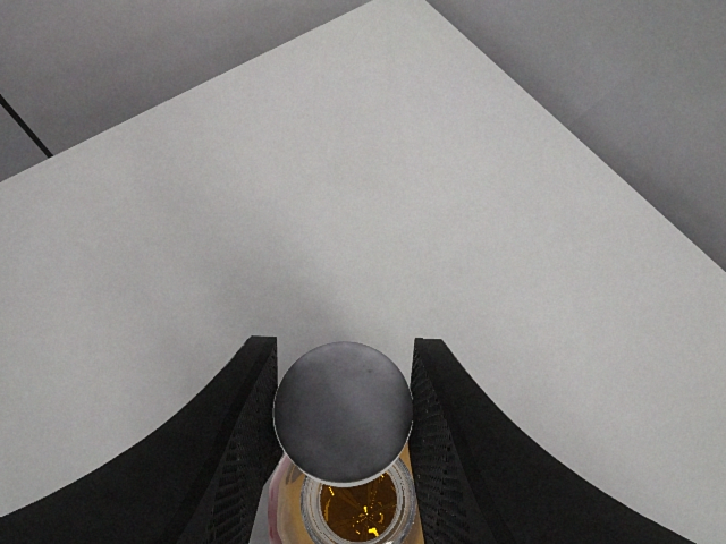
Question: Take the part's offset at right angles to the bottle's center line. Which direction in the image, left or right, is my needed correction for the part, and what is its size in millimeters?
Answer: Right, 2.7 mm
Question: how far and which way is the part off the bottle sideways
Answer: 2.7 mm left
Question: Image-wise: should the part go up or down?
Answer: Down
